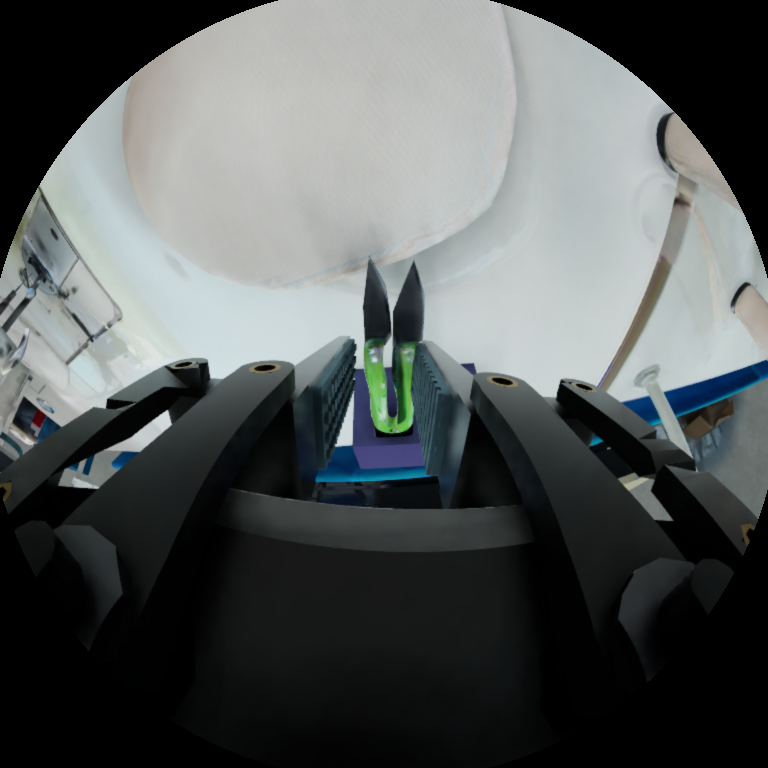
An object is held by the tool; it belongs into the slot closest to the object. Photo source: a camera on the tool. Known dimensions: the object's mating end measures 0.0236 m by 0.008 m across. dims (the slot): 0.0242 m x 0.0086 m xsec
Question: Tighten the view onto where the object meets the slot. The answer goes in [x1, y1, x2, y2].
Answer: [310, 310, 480, 480]
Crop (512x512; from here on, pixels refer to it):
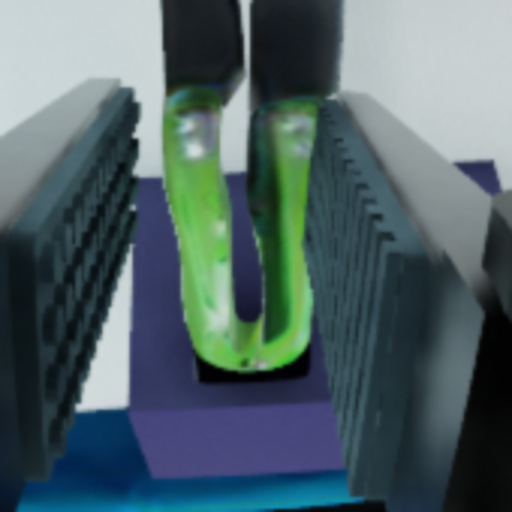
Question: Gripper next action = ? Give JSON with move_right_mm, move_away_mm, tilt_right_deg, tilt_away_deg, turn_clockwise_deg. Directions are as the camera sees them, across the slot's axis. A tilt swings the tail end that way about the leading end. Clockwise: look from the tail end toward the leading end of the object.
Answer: {"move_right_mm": 0.0, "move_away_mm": 0.0, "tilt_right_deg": 0, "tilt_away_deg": -3, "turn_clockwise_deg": -2}
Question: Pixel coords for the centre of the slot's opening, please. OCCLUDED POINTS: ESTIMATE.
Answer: (252, 363)
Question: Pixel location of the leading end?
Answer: (252, 356)
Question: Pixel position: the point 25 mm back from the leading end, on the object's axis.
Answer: (249, 284)
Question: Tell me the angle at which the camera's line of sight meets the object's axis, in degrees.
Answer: 30
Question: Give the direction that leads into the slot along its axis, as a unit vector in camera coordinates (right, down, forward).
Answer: [0.05, 0.59, 0.80]
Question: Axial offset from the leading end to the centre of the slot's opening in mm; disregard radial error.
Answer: 3.4 mm
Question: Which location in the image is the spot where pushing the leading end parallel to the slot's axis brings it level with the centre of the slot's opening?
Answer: (252, 363)
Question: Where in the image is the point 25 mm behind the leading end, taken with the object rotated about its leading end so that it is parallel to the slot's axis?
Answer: (249, 290)
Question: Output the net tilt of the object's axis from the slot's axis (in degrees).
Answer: 3
